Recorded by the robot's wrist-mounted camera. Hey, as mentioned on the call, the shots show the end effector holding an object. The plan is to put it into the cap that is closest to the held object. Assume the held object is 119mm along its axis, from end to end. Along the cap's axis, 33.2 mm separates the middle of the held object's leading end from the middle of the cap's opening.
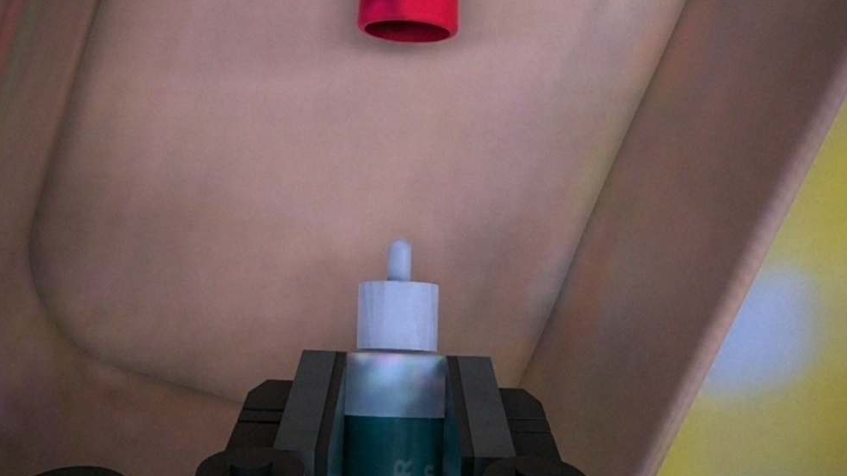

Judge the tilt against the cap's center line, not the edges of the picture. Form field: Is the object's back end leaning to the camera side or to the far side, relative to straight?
The back end leans 5° to the camera side.
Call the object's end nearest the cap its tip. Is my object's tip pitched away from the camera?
Yes.
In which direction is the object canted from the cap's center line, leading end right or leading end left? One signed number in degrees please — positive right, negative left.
-1
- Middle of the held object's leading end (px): [400, 238]
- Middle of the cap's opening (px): [407, 31]
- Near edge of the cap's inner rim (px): [407, 19]
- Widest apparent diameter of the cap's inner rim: 86 px
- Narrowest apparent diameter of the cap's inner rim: 21 px
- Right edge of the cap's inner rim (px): [450, 33]
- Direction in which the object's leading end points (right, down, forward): [0.02, -0.99, 0.13]
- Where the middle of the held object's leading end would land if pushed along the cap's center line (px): [410, 28]
